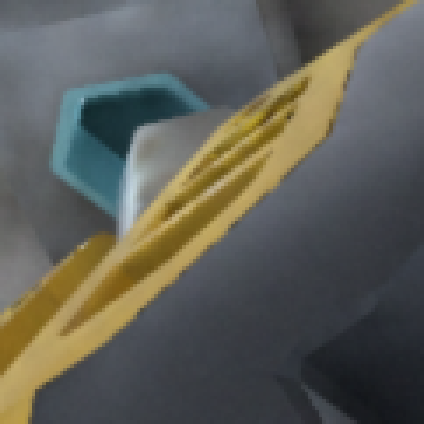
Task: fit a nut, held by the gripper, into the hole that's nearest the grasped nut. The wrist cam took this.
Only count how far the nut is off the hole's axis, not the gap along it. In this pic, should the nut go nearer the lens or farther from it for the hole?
Farther
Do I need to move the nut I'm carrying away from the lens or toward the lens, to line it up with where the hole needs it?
I need to move it away from the lens.
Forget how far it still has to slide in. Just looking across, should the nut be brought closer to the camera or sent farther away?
farther away
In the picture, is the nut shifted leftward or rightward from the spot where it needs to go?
It's shifted rightward.
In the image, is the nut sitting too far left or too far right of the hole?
Right
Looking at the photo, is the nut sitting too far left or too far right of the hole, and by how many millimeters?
Too far right, 7 mm
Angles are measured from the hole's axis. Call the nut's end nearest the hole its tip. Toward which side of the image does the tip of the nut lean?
Left
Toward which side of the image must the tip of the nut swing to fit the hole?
Right
